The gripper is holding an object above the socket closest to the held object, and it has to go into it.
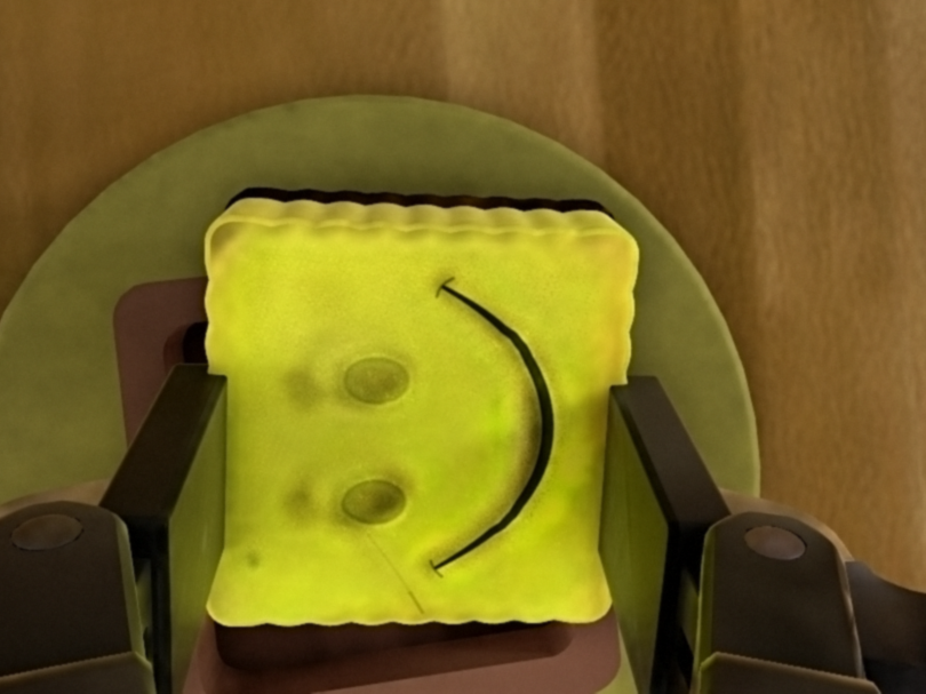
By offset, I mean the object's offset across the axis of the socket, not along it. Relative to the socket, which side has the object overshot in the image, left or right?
Right
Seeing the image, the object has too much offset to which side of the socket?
The right
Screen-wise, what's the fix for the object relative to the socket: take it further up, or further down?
Take it further down on the screen.
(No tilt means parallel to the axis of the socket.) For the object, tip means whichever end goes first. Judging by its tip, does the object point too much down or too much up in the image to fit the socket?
up
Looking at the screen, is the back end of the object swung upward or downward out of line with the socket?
downward
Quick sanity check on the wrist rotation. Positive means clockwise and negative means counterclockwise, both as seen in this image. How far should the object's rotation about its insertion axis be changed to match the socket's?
-8°
